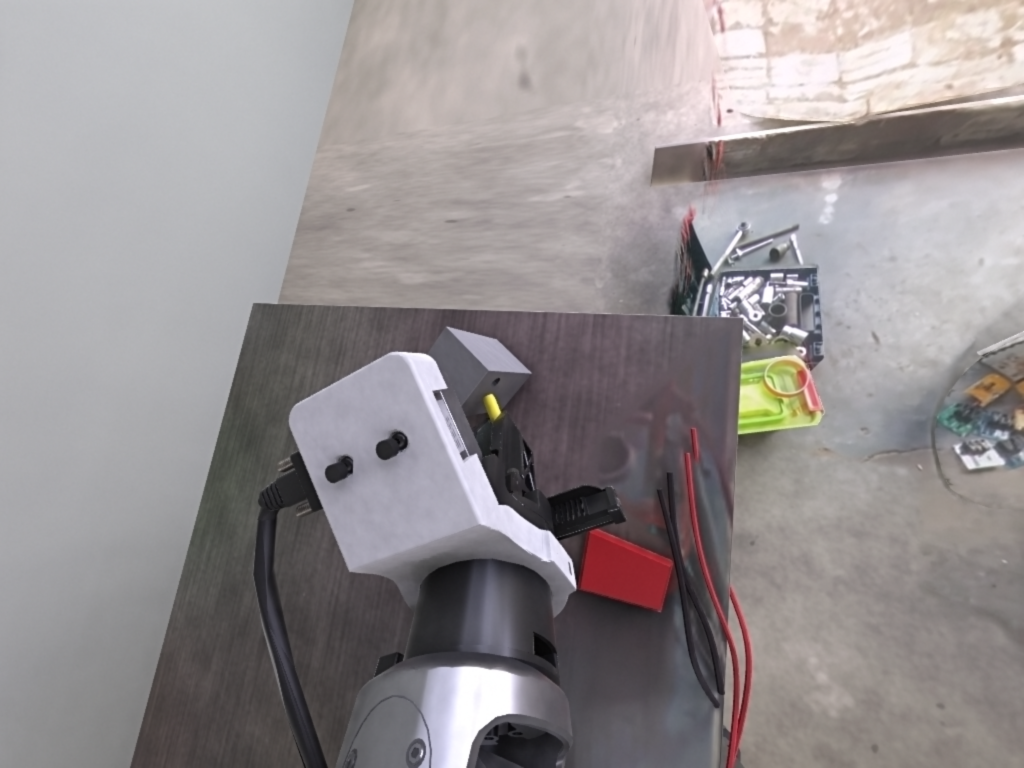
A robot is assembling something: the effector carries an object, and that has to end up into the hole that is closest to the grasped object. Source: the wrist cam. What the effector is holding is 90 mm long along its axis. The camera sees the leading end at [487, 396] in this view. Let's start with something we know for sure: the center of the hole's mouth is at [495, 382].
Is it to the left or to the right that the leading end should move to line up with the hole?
Right
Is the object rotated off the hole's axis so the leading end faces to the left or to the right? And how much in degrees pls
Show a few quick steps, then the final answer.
Leading end at [487, 396]
10 mm back along its center line: [493, 409]
If it were straight, that would be at [497, 406]
The difference has a component of 5.4 px to the left
At about 1.47 px/mm, that's 5.4 / 1.47 = 3.7 mm
Its rear end leans asin(3.7 / 10) = 22° that way, so its leading end points to the right
Answer: 22 deg right
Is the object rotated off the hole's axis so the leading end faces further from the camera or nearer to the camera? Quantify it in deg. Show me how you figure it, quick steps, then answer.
If it were straight, the object would be seen about 70° from end-on
It's seen about 80° from end-on
Its rear end leans 80 - 70 = 10° further from the camera, so its leading end points nearer to the camera
Answer: 10 deg nearer
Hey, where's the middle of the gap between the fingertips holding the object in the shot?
[497, 416]
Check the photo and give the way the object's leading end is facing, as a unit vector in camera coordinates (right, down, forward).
[-0.37, -0.91, 0.18]
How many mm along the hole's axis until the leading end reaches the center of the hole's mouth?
3.6 mm
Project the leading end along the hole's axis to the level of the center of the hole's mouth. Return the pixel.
[484, 392]
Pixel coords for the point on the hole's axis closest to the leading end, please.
[498, 386]
